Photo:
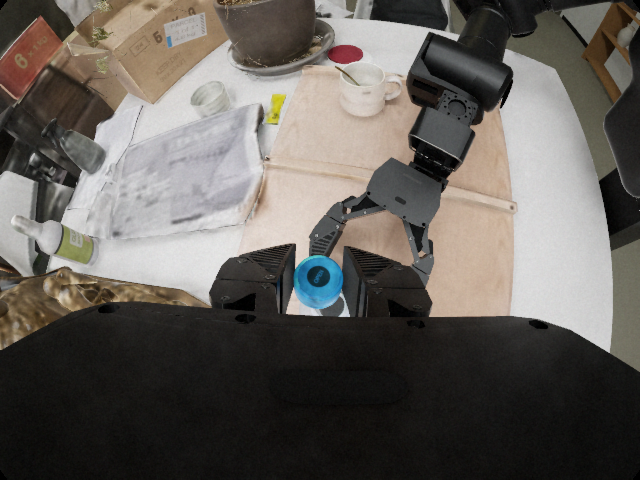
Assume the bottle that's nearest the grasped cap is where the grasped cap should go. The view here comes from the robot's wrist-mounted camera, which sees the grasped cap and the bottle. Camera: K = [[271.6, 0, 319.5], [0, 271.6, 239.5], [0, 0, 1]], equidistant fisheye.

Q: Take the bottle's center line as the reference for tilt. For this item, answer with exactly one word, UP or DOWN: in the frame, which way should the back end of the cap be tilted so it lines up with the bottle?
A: DOWN
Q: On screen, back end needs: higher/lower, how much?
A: Lower, 14.0°
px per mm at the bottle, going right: 1.3
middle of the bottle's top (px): (329, 304)
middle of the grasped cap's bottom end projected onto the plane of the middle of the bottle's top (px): (321, 291)
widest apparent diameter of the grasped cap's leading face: 47 px
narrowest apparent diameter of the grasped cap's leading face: 43 px
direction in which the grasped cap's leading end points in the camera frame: [-0.04, 0.52, 0.85]
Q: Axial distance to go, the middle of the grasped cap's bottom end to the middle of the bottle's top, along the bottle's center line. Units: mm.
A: Can't tell exactly from nearly end-on: about 18 to 39 mm. A side view would help.
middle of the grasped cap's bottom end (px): (317, 286)
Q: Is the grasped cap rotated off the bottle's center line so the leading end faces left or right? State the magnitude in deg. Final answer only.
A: left, 7.8°
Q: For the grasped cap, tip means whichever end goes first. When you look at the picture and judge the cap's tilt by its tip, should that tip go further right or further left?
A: The tip should go further right.
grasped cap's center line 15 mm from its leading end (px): (318, 277)
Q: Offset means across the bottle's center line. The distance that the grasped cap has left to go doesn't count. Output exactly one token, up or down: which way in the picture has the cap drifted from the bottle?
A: up
